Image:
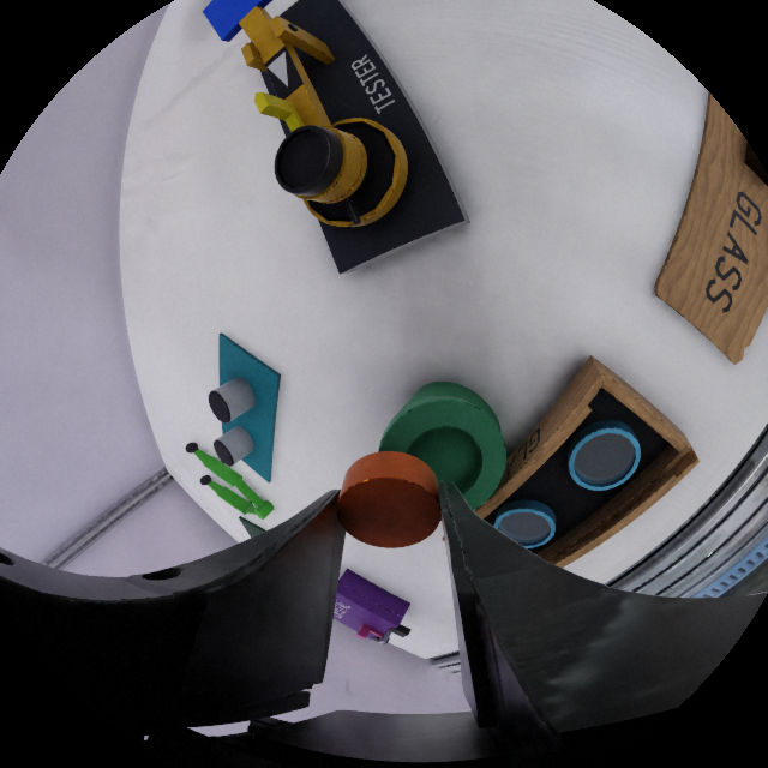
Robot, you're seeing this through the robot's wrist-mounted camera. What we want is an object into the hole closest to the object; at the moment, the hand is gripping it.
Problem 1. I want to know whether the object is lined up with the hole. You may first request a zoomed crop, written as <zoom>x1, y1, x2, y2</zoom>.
<zoom>260, 320, 540, 600</zoom>
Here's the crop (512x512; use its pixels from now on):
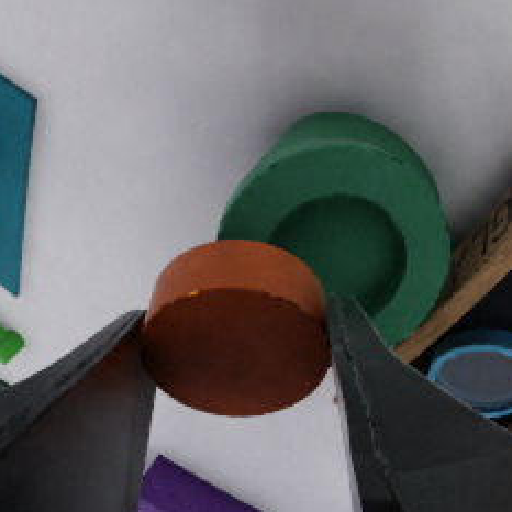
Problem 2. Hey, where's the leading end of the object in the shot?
(238, 309)
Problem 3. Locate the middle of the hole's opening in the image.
(335, 265)
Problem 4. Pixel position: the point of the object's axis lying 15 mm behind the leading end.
(234, 361)
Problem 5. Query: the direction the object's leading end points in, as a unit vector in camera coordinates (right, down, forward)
[0.07, -0.37, 0.93]
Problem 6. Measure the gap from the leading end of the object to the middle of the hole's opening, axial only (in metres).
0.0273 m
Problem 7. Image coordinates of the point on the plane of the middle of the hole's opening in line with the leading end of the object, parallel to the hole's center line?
(240, 262)
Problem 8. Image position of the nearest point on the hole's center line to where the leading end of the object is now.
(354, 311)
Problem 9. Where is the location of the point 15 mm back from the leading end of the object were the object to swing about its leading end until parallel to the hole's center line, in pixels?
(236, 344)
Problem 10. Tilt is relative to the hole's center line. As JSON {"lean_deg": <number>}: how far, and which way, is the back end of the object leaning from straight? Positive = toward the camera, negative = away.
{"lean_deg": -15}
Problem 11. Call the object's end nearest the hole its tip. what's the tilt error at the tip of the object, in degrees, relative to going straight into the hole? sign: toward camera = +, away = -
+15°
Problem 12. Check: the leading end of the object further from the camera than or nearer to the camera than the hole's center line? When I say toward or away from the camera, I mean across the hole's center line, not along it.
nearer
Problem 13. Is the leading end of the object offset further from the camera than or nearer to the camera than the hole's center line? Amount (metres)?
nearer, 0.0056 m
